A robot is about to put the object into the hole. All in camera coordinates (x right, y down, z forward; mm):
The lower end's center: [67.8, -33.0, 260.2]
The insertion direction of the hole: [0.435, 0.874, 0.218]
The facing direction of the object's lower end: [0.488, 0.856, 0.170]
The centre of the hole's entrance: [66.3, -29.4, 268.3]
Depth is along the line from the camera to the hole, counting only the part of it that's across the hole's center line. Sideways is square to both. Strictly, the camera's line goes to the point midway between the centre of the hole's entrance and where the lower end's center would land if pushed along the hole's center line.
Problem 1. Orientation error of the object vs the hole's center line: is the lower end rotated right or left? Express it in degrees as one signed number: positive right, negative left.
4
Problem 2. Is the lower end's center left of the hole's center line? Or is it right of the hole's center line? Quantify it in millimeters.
Right, 4.8 mm
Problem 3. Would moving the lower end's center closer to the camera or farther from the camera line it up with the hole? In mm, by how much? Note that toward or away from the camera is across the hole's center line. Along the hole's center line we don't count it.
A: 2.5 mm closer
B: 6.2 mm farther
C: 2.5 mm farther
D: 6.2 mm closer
B
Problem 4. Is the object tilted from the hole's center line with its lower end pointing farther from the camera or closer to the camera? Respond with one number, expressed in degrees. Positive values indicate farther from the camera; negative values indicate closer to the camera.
-2
